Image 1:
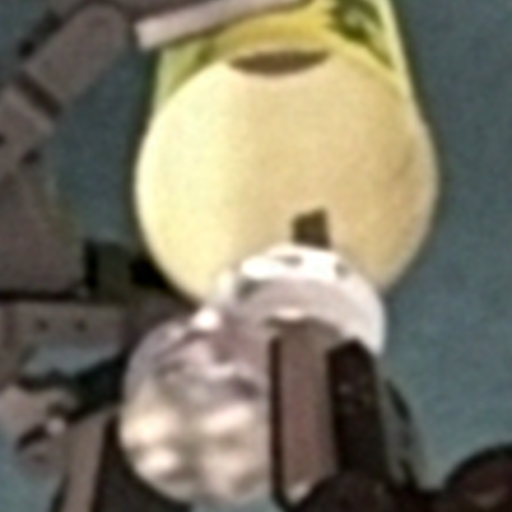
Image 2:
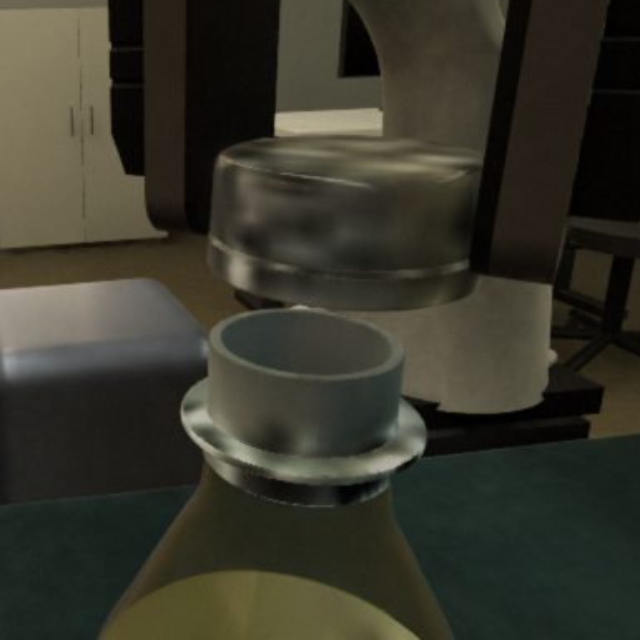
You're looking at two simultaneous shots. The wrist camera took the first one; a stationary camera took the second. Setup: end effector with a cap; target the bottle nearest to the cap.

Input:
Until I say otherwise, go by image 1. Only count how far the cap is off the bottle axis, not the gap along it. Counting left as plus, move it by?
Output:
-12 mm

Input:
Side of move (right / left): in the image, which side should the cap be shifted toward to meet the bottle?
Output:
Right

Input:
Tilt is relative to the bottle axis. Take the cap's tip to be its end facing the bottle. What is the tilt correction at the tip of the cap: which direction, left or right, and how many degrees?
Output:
Left, 2°

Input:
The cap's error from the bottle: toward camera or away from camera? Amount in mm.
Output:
Toward camera, 7 mm.

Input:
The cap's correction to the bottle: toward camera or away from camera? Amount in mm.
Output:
Away from camera, 7 mm.
